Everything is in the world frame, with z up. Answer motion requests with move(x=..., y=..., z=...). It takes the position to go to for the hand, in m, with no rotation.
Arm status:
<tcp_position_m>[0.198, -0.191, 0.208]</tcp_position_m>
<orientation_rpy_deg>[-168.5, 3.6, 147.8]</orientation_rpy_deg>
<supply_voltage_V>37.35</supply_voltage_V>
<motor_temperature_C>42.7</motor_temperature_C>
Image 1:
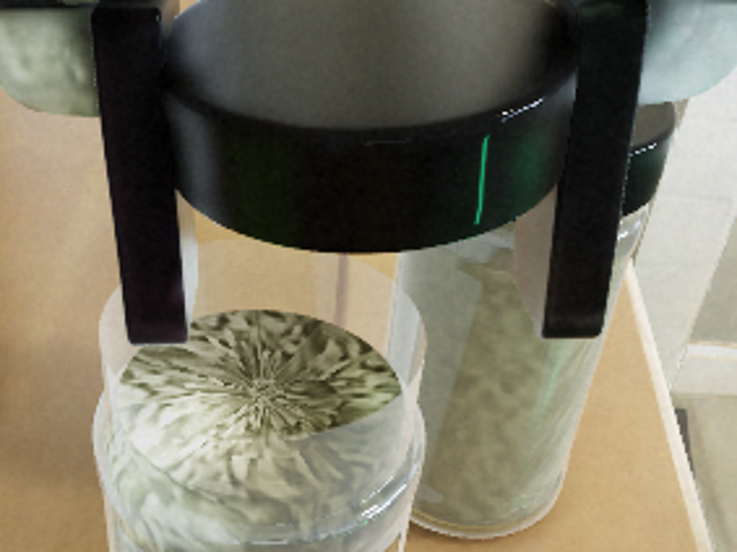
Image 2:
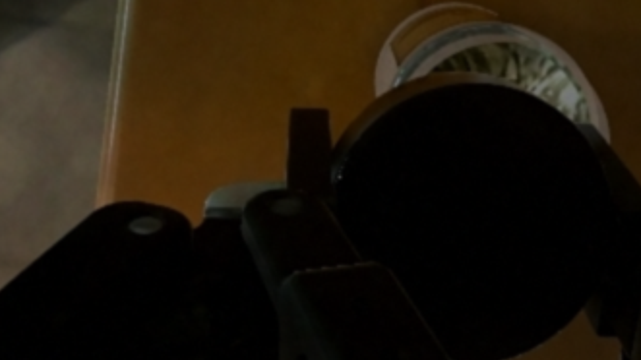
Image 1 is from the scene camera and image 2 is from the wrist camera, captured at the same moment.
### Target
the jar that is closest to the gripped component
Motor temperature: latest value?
42.7 C
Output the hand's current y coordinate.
-0.191 m
